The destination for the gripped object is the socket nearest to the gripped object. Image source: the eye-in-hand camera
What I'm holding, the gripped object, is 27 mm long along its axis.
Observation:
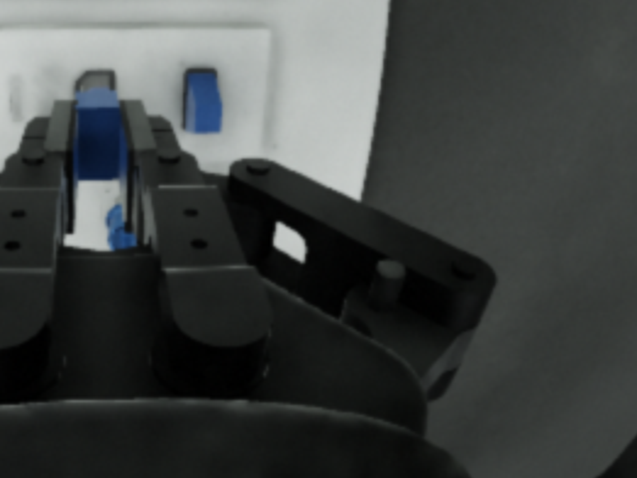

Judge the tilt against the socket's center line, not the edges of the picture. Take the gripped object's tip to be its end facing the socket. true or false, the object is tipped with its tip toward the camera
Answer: false

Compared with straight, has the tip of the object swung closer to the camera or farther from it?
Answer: farther

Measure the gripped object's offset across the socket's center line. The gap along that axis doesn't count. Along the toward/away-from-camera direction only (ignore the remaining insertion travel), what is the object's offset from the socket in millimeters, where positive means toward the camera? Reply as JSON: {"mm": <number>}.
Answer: {"mm": 2.5}
